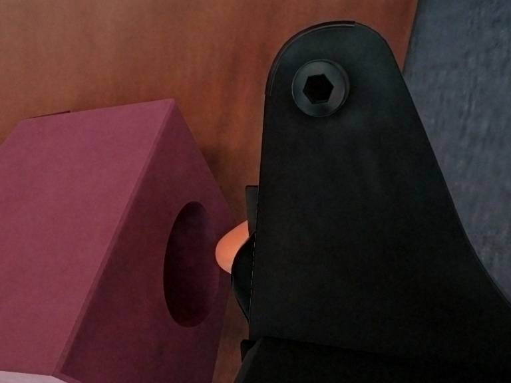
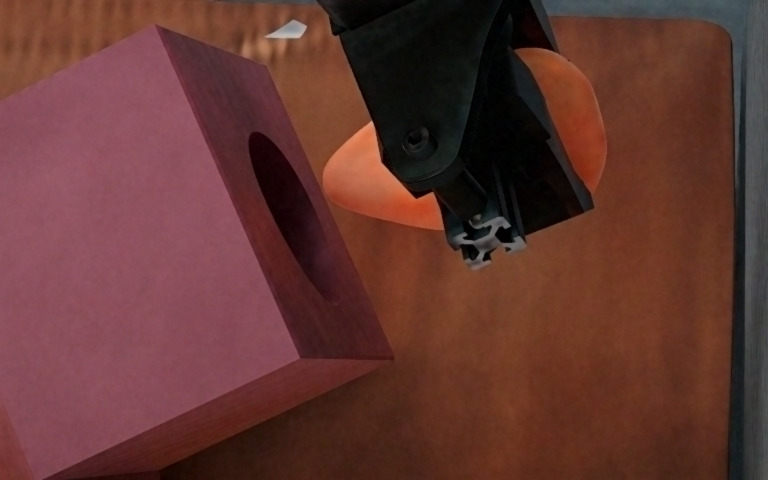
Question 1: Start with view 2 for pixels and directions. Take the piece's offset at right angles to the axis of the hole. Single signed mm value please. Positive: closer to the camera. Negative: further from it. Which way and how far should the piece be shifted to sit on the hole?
2.0
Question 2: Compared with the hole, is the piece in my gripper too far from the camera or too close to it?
It's too far from the camera.
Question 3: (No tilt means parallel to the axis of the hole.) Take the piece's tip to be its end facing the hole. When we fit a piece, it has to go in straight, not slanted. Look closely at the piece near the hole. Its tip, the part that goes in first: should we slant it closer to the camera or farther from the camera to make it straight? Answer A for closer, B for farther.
B
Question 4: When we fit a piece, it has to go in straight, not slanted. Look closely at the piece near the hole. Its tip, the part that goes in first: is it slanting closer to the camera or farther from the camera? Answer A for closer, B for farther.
A
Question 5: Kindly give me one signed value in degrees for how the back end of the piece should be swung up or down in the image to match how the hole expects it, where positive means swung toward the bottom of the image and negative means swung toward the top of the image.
-12.0°
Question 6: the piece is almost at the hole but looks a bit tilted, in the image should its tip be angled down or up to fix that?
its tip should be angled down.
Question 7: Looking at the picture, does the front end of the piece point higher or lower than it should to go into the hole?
higher
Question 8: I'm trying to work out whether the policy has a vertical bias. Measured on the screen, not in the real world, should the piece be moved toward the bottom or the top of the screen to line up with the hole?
Bottom
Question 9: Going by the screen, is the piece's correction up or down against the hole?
The correction is down on the screen.
